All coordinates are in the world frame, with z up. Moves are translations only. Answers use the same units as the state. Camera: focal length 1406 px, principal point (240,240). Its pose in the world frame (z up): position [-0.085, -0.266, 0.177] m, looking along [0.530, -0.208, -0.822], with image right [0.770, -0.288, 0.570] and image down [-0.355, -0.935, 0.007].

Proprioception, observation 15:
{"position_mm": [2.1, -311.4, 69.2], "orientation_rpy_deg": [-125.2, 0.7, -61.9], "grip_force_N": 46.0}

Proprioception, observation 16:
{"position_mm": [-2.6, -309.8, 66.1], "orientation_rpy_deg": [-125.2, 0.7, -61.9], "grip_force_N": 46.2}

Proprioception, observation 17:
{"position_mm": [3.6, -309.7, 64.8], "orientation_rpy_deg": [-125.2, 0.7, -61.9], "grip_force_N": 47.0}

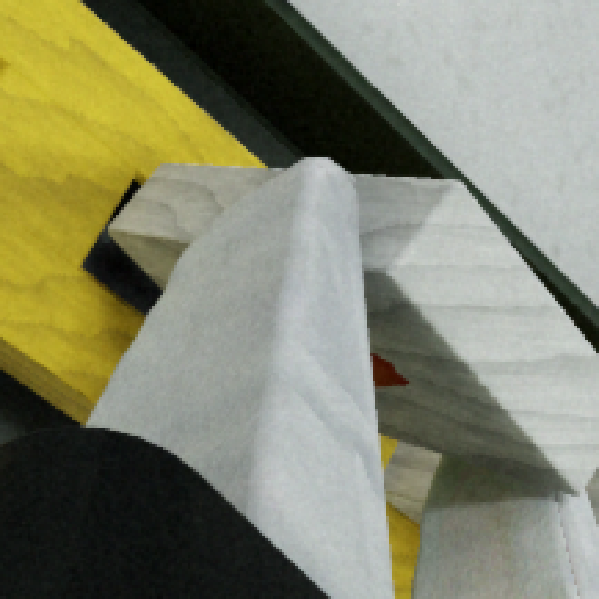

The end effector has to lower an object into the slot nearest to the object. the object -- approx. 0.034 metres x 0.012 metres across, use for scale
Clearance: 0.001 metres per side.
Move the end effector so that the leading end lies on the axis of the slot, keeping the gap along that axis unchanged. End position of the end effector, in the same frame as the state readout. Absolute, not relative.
[4.7, -312.5, 64.8]

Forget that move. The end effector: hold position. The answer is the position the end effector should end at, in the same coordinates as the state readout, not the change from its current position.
[3.6, -309.7, 64.8]
